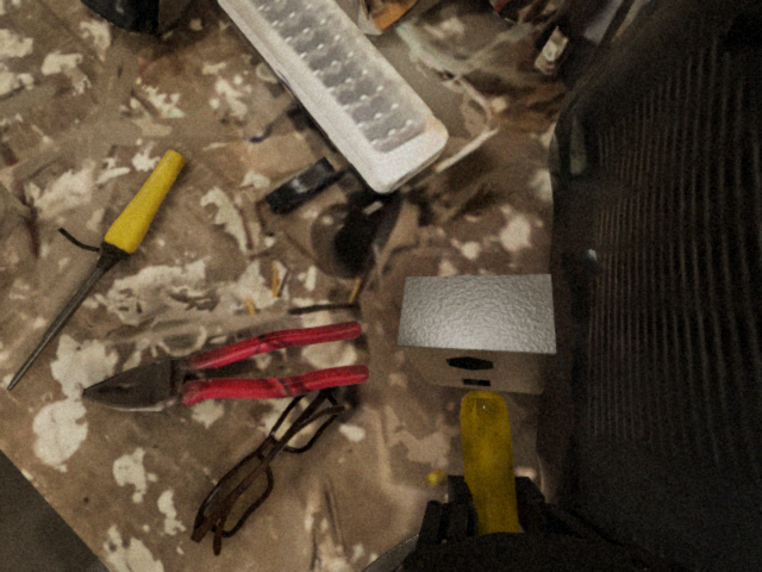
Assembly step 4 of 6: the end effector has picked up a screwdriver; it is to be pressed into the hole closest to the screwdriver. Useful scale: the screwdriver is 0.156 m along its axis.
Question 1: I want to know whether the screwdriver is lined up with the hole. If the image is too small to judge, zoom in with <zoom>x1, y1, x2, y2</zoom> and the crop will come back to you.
<zoom>330, 252, 650, 572</zoom>
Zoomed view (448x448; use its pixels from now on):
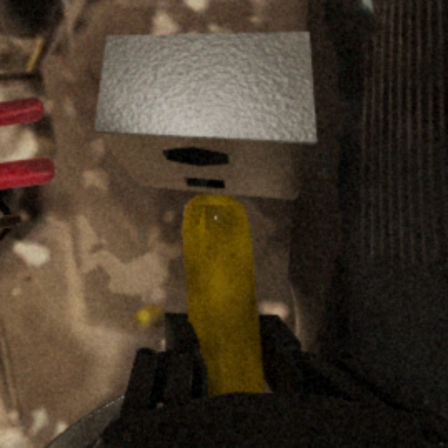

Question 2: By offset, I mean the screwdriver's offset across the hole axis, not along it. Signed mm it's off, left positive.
-7.4 mm

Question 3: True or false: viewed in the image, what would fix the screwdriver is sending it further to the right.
False

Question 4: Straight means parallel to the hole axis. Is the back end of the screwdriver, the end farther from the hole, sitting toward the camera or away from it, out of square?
Away from it

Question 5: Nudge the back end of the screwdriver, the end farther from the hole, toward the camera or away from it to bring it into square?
Toward the camera

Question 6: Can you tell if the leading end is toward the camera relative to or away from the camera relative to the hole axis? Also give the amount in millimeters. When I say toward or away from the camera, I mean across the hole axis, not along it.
Can't tell exactly from this view: somewhere between 7.0 mm toward and 4.0 mm away. I'd look again from closer, or from another side.
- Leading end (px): x=214, y=194
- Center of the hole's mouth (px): x=195, y=157
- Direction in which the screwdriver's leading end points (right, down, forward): [0.02, -0.95, 0.30]
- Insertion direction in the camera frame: [0.15, -0.89, 0.43]
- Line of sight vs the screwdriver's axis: 89°
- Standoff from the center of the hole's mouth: 13.7 mm
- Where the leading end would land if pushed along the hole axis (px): x=215, y=158
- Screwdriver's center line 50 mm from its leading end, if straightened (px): x=210, y=345
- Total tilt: 11°
